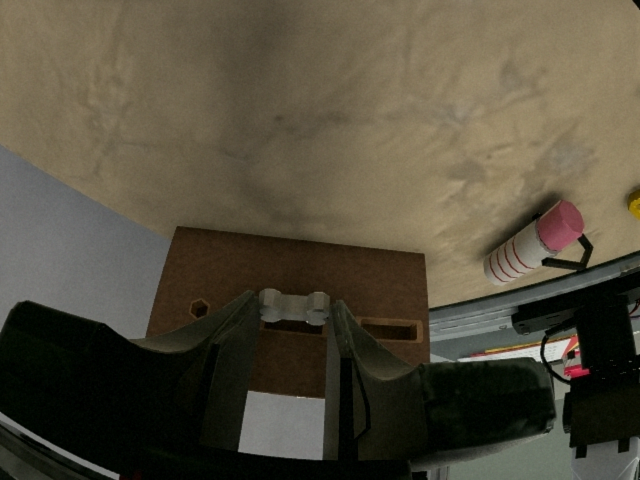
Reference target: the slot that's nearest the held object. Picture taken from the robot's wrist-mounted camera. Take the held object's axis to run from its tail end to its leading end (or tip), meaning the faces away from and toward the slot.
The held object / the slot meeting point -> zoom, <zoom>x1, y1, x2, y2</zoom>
<zoom>250, 270, 360, 380</zoom>
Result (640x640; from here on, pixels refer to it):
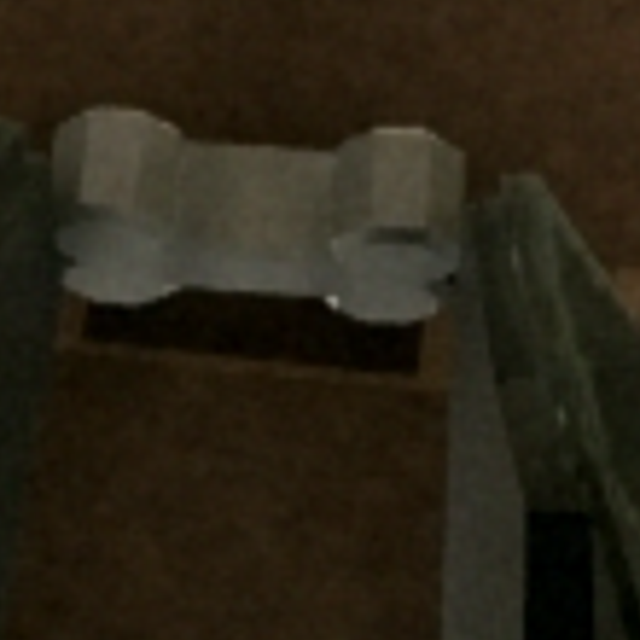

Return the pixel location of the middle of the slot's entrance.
(254, 302)

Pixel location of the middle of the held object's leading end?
(255, 263)

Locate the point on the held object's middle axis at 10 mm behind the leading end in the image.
(255, 211)

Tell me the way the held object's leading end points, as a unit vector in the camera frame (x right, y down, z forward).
[-0.08, 0.62, 0.78]

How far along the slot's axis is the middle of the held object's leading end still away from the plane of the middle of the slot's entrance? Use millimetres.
Can't tell exactly when looking along the axis: probably 2 to 20 mm. A side view would settle it.

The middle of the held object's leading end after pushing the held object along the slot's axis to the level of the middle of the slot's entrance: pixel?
(252, 306)

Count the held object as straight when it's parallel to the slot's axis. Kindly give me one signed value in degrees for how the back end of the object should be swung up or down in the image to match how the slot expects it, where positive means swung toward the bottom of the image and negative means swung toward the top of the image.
+9°

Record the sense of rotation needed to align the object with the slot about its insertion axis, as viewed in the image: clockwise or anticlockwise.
clockwise

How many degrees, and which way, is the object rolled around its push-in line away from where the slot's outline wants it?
2° counterclockwise.

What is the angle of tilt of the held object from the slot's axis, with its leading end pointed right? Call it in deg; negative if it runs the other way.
1
